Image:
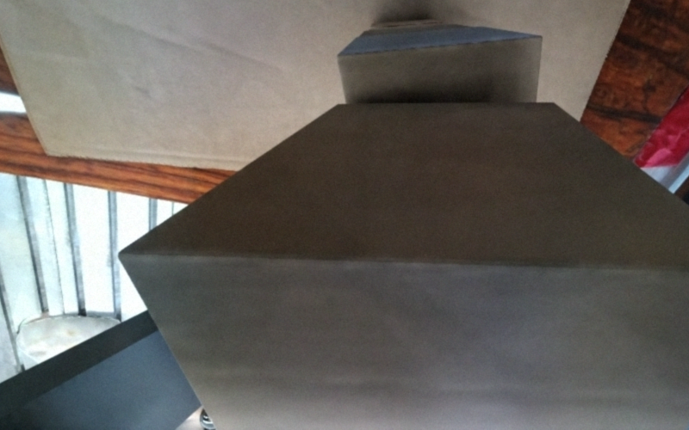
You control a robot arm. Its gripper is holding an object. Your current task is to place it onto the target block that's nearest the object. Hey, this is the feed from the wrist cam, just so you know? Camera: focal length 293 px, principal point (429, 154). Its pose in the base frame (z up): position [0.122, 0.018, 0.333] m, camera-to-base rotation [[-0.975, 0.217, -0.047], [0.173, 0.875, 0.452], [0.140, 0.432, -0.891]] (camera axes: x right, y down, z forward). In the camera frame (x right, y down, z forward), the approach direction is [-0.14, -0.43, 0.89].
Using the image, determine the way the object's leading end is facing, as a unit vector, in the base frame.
[-0.20, 0.08, -0.98]
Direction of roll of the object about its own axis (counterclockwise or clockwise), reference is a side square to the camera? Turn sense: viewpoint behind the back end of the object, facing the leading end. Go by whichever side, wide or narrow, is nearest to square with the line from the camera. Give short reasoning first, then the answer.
Across its leading end, its midline runs from (350, 196) to (540, 199)
Square to the camera, that would run from (350, 192) to (539, 203)
So it's rolled about 2° counterclockwise
So: counterclockwise
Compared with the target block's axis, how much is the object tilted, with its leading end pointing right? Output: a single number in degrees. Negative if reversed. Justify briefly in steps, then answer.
Leading end at (443, 197)
50 mm back along its center line: (435, 368)
If it were straight, that would be at (499, 373)
The difference has a component of 56.5 px left
At about 6.3 px/mm, that's 56.5 / 6.3 = 9.0 mm
Its back end leans asin(9.0 / 50) = 10° that way, so its leading end points right
So: 10
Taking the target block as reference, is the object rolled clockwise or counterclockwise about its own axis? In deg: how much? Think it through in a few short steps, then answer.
Across its leading end, its midline runs from (350, 196) to (540, 199)
Matched to the target block, that would run from (351, 200) to (540, 195)
So it's rolled about 3° clockwise
So: clockwise, 3°
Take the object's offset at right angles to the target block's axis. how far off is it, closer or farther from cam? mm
farther, 12.0 mm
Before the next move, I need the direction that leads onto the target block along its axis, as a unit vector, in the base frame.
[0.00, 0.00, -1.00]
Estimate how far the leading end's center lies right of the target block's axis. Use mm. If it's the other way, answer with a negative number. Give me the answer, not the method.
-7.3
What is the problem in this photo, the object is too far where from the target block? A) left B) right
A
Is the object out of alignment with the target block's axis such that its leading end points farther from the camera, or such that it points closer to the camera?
farther
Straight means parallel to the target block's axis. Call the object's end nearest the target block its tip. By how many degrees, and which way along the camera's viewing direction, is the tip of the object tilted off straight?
6° away from the camera
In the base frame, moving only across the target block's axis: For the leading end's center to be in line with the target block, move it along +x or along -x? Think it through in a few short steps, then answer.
Move right ≈ 7.3 mm, along [-0.99, -0.17, 0.00]
Move farther from the camera ≈ -12.0 mm, along [-0.17, 0.99, 0.00]
x: 7.3 × -0.99 + -12.0 × -0.17 = -5.2 mm
So: -x
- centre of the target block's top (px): (447, 144)
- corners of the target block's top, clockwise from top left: (333, 54), (544, 35), (528, 208), (370, 232)
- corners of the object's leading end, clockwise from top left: (336, 102), (554, 101), (528, 274), (361, 268)
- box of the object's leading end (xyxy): [336, 101, 554, 274]
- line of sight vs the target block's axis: 27°
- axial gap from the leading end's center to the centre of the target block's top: 9.4 mm
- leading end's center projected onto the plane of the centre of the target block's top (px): (438, 182)
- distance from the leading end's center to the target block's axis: 14.1 mm
